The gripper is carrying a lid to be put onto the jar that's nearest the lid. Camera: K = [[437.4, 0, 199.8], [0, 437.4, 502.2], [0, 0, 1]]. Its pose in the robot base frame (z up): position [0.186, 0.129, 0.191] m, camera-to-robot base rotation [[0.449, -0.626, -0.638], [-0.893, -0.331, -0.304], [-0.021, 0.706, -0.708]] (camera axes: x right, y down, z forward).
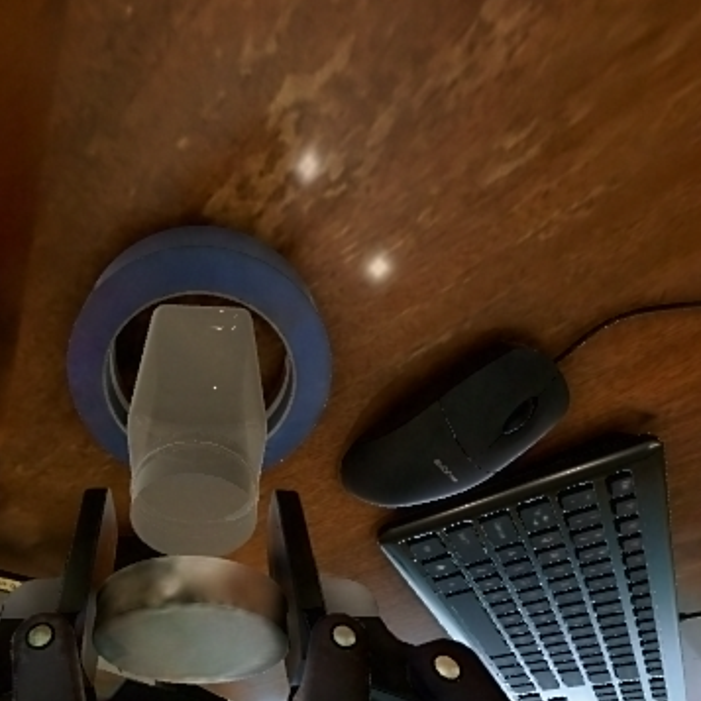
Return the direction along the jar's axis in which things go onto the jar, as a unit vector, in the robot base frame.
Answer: [0.00, 0.00, -1.00]
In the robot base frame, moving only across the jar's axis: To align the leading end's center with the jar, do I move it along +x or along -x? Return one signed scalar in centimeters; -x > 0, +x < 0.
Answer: 0.06
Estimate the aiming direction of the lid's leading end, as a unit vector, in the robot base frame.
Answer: [0.06, 0.03, -1.00]
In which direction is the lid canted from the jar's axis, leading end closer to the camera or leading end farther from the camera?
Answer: closer
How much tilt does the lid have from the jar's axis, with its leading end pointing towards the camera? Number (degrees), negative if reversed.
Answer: 4
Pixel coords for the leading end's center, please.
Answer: (191, 607)
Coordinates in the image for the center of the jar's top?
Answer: (193, 521)
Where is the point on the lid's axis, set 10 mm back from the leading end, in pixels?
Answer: (190, 648)
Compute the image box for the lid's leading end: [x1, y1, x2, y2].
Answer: [96, 553, 287, 646]
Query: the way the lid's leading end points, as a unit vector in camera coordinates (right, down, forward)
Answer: [0.02, -0.75, 0.66]
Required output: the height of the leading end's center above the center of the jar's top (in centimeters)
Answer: 2.84 cm
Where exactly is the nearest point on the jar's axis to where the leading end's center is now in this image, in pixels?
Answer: (189, 608)
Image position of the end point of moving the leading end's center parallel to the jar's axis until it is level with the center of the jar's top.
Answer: (195, 520)
